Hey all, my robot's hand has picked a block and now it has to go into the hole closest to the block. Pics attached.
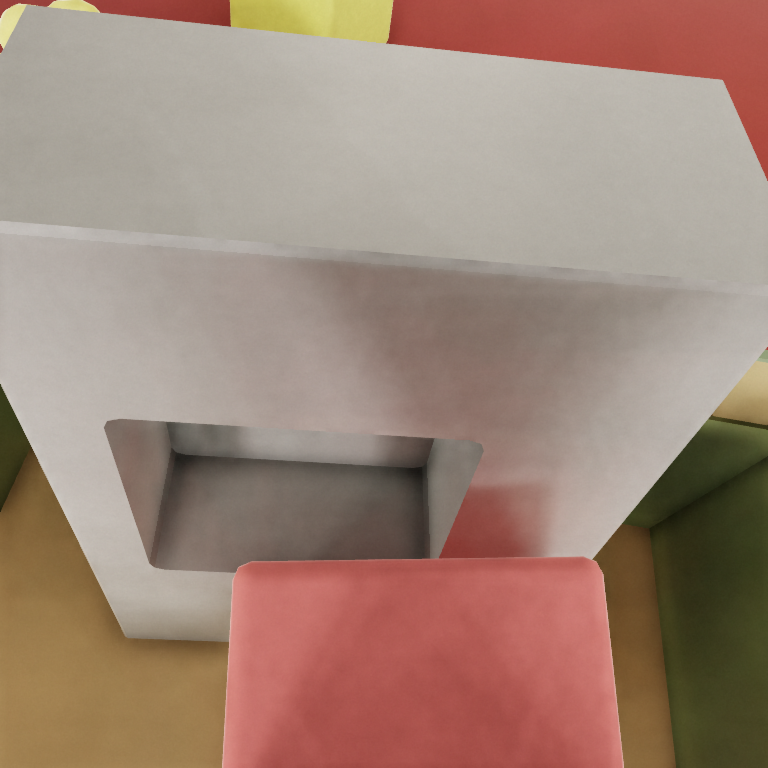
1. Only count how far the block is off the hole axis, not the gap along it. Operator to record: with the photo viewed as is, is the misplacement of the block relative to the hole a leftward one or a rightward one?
Rightward
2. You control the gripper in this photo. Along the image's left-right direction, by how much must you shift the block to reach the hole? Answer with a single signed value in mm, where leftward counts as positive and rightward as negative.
+24.3 mm
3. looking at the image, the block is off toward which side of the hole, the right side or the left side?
the right side
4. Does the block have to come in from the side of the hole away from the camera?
Yes
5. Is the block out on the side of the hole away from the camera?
Yes
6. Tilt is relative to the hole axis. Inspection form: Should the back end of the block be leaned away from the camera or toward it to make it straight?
The back end should be leaned 15.5° toward the camera.
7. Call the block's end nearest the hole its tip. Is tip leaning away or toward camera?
toward
